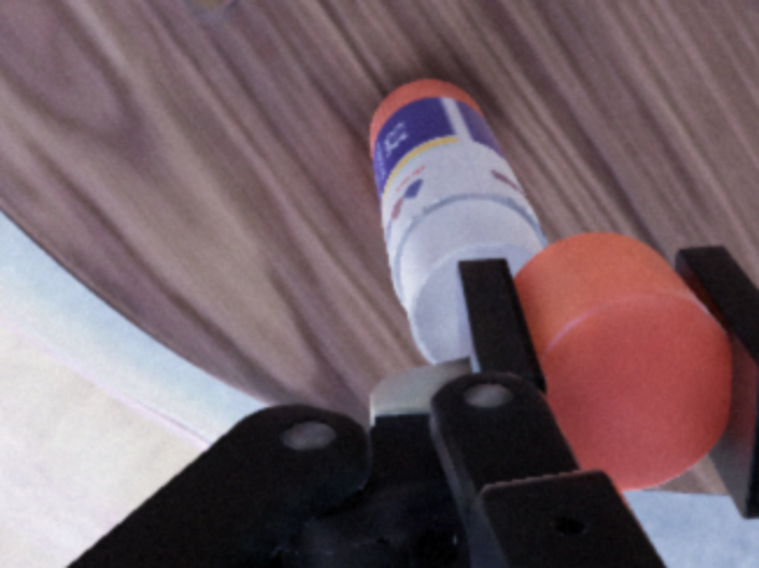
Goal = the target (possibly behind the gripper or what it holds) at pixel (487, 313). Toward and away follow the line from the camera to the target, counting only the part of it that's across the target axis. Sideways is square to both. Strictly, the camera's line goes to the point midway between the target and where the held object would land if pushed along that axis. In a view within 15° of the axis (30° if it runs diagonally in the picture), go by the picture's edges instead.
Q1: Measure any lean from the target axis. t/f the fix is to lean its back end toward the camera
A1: false
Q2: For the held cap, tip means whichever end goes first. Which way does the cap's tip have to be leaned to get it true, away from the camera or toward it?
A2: Toward
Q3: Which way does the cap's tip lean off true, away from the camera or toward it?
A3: Away
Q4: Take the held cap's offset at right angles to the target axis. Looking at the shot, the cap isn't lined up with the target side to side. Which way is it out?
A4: Right
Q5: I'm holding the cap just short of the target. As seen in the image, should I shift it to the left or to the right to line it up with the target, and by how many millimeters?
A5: To the left, 13.4 mm
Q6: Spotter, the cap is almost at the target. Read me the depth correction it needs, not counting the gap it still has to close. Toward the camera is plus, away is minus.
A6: -1.1 mm
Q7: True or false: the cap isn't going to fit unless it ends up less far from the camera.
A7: False
